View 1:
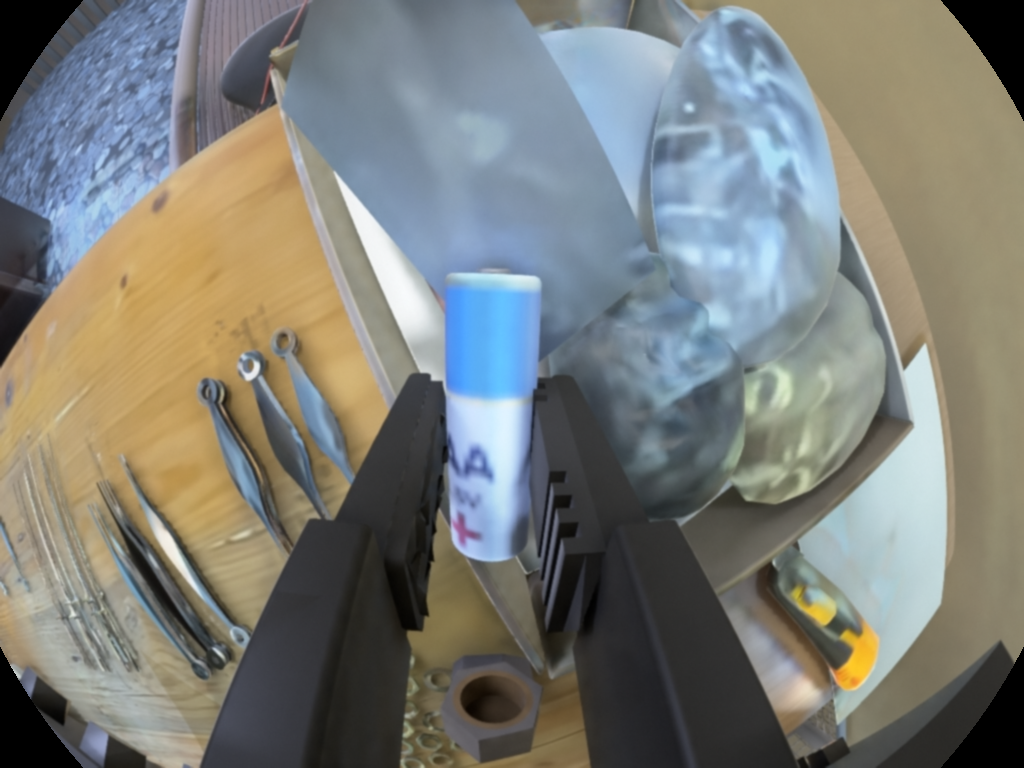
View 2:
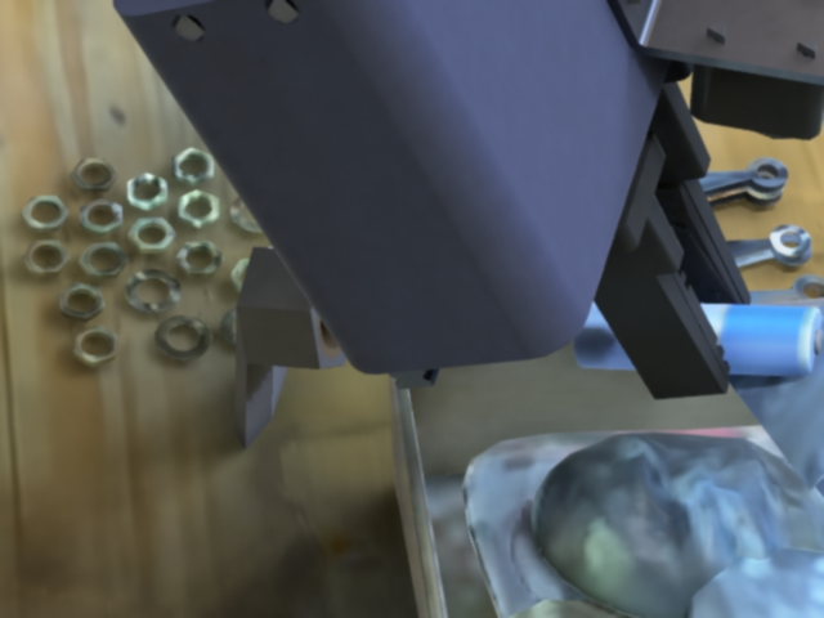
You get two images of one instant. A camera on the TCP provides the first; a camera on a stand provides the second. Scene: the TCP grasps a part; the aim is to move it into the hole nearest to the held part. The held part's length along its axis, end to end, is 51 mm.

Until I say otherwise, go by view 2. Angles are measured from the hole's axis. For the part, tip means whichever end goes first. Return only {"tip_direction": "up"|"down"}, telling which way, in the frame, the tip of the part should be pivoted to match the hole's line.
{"tip_direction": "up"}

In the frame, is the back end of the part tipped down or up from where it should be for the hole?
up

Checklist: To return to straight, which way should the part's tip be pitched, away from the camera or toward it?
The tip should be pitched 3° toward the camera.

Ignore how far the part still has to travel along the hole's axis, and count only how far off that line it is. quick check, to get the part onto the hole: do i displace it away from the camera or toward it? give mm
toward the camera, 2 mm
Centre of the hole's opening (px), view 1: (492, 698)
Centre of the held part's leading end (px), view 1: (489, 541)
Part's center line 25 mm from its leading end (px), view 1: (491, 425)
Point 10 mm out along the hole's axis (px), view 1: (492, 679)
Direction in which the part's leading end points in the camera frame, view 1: [-0.03, 0.96, 0.28]
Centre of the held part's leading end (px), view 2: (582, 333)
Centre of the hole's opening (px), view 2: (335, 309)
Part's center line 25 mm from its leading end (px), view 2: (697, 338)
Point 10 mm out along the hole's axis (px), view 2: (378, 313)
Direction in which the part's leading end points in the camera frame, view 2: [-0.93, -0.03, 0.38]
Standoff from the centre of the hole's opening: 56 mm
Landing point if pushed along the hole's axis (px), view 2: (338, 315)
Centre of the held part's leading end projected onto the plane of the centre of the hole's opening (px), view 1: (491, 692)

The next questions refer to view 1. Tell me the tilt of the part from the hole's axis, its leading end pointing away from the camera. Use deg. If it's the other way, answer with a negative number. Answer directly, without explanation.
+3

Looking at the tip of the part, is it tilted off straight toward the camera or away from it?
Away
